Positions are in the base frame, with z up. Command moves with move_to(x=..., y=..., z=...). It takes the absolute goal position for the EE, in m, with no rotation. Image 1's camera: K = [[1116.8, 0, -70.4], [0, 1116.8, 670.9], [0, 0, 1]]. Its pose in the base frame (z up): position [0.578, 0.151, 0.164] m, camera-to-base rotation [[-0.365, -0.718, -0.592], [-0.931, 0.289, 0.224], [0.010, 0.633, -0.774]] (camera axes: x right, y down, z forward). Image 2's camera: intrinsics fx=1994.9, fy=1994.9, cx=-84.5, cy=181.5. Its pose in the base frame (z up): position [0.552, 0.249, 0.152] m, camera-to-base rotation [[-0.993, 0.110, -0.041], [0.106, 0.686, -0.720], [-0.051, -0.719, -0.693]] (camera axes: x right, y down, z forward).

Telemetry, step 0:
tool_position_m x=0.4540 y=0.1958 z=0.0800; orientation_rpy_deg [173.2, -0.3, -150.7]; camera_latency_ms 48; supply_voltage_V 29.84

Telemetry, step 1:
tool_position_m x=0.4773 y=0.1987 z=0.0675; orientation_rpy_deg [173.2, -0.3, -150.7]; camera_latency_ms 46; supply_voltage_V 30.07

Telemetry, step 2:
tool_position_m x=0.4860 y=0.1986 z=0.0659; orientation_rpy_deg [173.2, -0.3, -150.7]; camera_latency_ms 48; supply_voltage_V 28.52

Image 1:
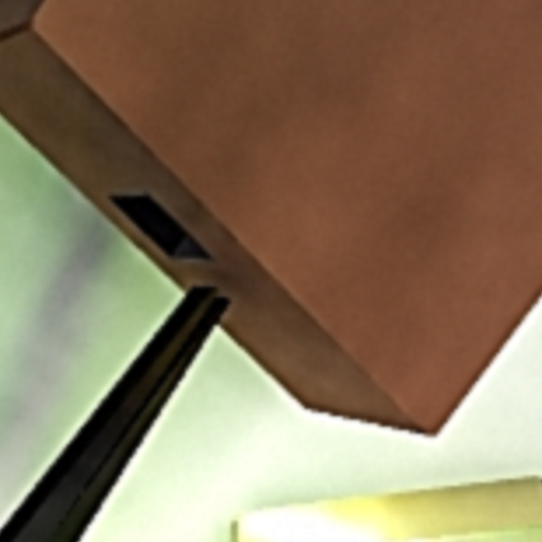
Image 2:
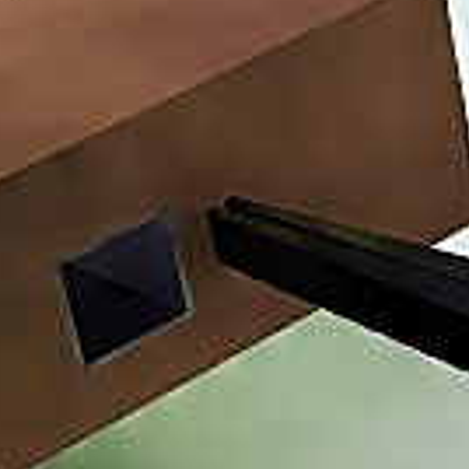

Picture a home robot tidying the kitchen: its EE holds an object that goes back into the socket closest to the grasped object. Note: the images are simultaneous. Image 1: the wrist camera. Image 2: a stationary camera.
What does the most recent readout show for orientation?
[173.2, -0.3, -150.7]

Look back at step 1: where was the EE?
x=0.4773 y=0.1987 z=0.0675

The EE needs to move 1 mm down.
move_to(x=0.4860, y=0.1986, z=0.0649)
